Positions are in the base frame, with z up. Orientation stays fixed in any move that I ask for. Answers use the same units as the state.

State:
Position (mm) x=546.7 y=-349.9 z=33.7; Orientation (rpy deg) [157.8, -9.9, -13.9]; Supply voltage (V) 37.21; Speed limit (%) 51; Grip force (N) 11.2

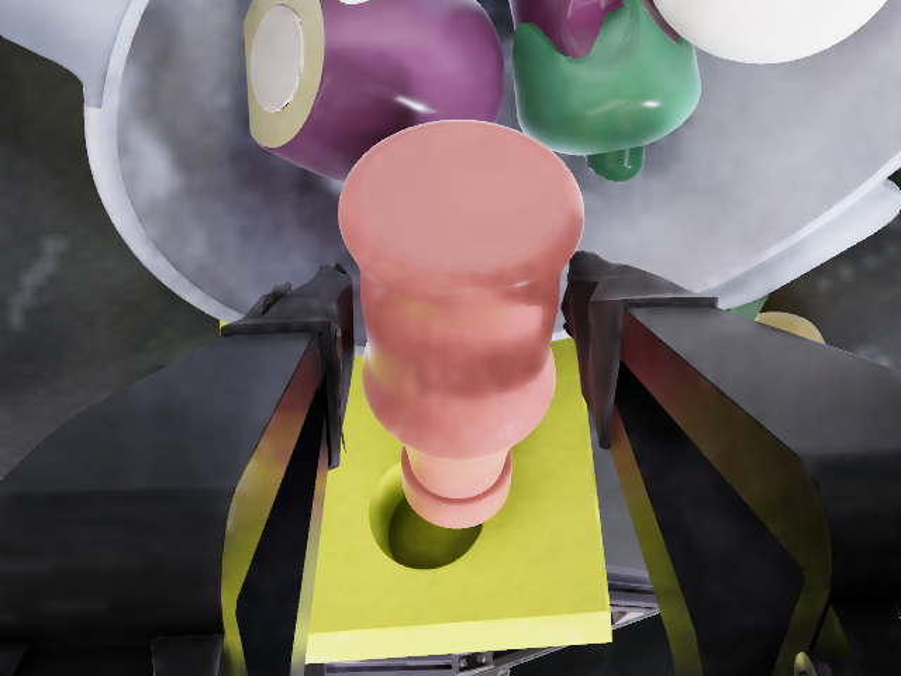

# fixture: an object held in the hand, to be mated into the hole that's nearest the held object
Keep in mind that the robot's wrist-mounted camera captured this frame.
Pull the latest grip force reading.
11.2 N
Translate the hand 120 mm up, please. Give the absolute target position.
x=546.7 y=-349.9 z=153.7
